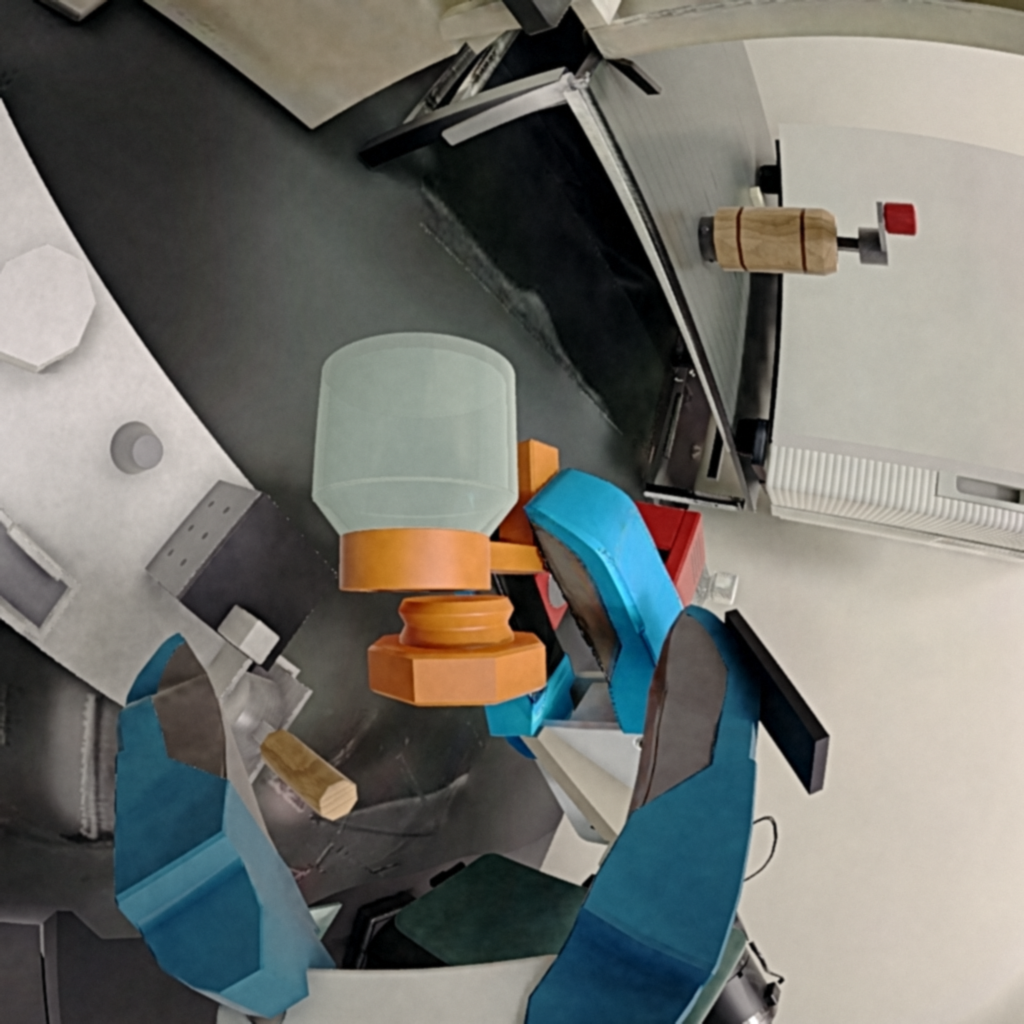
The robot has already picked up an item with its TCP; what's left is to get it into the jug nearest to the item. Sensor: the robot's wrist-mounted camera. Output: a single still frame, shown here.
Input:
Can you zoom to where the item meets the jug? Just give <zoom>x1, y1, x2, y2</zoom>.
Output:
<zoom>250, 450, 620, 820</zoom>
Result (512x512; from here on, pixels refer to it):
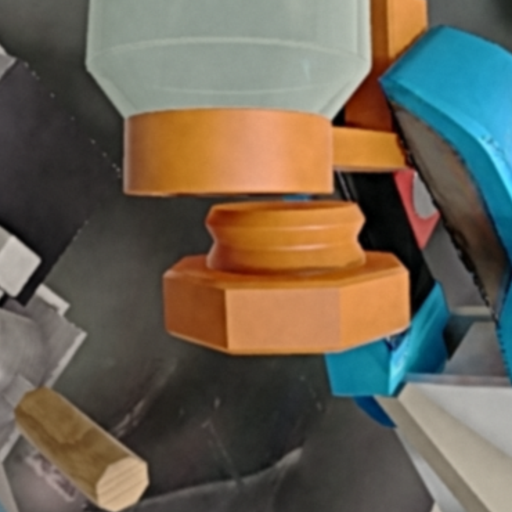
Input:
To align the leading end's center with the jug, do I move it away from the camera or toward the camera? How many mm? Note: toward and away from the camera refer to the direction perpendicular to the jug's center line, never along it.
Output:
Unclear from this view: probably between 13 mm toward and 13 mm away. I'd look again from closer, or from another side.
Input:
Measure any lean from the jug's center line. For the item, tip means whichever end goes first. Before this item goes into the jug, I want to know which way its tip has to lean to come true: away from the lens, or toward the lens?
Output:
Away from the lens
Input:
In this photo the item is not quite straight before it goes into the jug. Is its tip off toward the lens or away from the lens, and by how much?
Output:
Toward the lens, 4°
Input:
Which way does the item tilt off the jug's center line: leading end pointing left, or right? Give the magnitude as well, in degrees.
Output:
left, 1 deg
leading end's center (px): [284, 205]
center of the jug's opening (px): [228, 194]
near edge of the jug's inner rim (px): [224, 192]
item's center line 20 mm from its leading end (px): [287, 308]
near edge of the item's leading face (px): [288, 211]
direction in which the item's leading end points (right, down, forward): [-0.03, -0.99, 0.10]
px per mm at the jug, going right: 5.2
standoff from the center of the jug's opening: 2 mm
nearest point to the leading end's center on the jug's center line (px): [228, 205]
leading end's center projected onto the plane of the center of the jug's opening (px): [284, 193]
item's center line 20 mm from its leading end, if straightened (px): [287, 310]
